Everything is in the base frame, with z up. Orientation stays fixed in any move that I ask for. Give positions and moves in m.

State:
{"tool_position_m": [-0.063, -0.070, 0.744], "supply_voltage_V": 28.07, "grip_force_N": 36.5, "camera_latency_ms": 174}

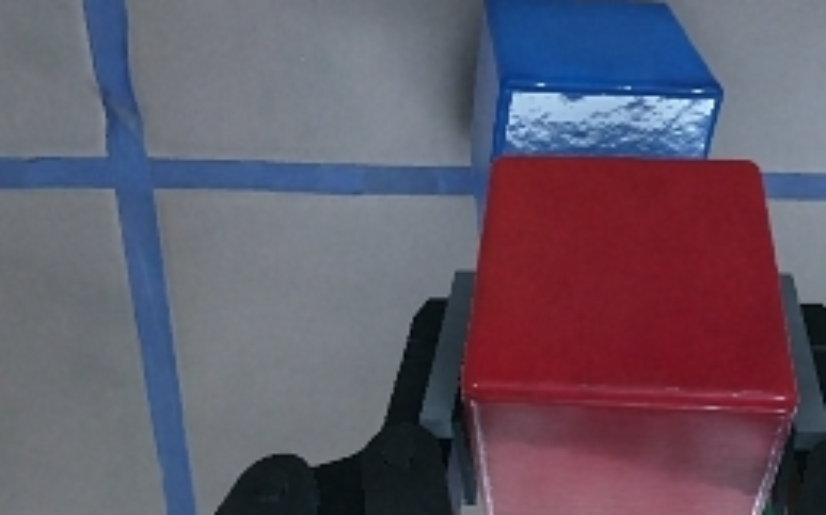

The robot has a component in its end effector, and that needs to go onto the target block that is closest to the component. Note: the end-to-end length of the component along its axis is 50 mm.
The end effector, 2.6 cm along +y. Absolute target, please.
[-0.063, -0.044, 0.744]
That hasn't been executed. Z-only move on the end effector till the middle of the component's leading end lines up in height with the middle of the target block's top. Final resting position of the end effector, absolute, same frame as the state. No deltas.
[-0.063, -0.070, 0.722]
